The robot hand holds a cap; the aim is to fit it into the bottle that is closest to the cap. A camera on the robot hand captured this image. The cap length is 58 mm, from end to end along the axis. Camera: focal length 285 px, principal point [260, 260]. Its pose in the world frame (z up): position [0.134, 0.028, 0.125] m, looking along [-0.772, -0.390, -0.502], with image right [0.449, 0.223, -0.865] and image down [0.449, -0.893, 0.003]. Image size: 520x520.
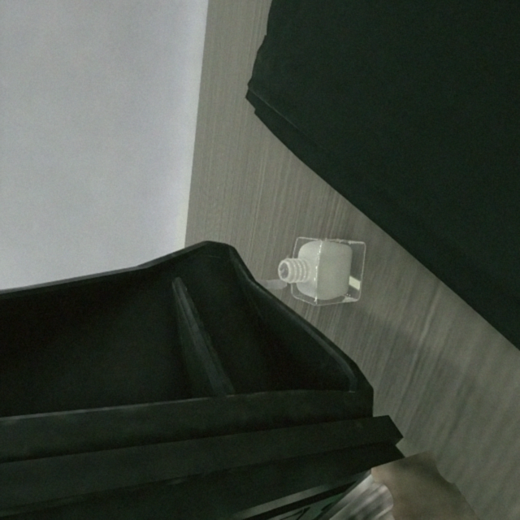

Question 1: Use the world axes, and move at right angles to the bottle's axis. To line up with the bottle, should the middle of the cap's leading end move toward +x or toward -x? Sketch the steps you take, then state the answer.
Move toward the bottom of the picture ≈ -6.2 mm, along [0.52, -0.86, 0.00]
Move further from the camera ≈ 1.9 mm, along [-0.86, -0.52, 0.00]
x: -6.2 × 0.52 + 1.9 × -0.86 = -4.9 mm
So: -x
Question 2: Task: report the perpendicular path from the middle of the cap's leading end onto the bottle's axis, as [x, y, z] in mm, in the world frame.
[-4.8, 4.3, 0.0]
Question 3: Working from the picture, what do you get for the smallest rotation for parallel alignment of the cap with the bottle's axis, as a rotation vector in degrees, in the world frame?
[3, -3, 0]
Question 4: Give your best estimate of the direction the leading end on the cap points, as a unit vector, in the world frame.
[-0.06, -0.06, -1.00]
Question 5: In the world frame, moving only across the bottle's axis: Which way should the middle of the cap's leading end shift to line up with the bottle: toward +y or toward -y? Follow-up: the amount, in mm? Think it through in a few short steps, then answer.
Move toward the bottom of the picture ≈ -6.2 mm, along [0.52, -0.86, 0.00]
Move further from the camera ≈ 1.9 mm, along [-0.86, -0.52, 0.00]
y: -6.2 × -0.86 + 1.9 × -0.52 = 4.3 mm
So: +y, 4.3 mm
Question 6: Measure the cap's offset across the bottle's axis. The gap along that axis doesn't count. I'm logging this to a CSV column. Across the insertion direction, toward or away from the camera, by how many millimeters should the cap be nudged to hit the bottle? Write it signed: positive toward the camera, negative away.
-1.9
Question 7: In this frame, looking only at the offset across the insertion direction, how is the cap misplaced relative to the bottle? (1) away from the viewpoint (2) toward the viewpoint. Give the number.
2
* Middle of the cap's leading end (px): [285, 283]
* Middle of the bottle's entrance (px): [283, 270]
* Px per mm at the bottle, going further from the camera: 1.2
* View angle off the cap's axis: 50 degrees
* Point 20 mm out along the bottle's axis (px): [246, 271]
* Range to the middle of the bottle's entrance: 13.5 cm
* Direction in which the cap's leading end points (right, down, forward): [0.82, 0.03, 0.57]
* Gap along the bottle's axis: 0.8 mm
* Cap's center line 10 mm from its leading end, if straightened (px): [267, 285]
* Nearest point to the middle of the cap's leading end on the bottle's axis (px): [282, 270]
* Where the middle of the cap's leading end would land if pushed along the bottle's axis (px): [286, 283]
